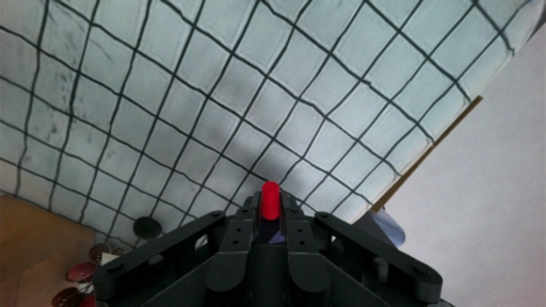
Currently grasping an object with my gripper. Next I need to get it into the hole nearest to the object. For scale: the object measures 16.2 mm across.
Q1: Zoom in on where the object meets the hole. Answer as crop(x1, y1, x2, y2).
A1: crop(220, 140, 330, 250)
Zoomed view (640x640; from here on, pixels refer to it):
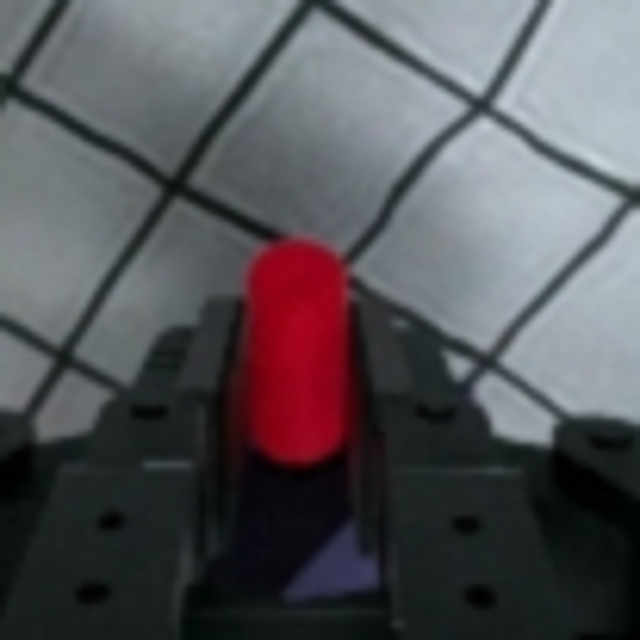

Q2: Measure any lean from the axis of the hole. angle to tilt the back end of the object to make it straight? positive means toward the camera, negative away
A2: -16°

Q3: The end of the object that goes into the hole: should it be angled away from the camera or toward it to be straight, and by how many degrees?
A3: Toward the camera, 16°

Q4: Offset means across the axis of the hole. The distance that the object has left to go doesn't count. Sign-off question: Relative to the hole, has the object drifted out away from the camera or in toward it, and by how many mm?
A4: In toward the camera, 3 mm

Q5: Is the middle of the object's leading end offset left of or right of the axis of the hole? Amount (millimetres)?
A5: left, 1 mm
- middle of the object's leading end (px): (298, 421)
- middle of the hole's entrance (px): (303, 437)
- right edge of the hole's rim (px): (359, 434)
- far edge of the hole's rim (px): (302, 401)
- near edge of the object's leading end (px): (300, 464)
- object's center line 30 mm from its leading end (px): (297, 300)
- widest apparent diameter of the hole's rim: 111 px
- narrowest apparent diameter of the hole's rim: 75 px
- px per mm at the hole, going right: 5.8
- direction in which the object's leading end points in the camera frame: [0.00, 0.82, 0.57]
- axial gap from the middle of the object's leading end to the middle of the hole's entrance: 6 mm
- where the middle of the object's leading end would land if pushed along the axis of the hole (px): (300, 448)
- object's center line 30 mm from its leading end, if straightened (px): (291, 266)
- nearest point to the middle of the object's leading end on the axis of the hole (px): (302, 410)
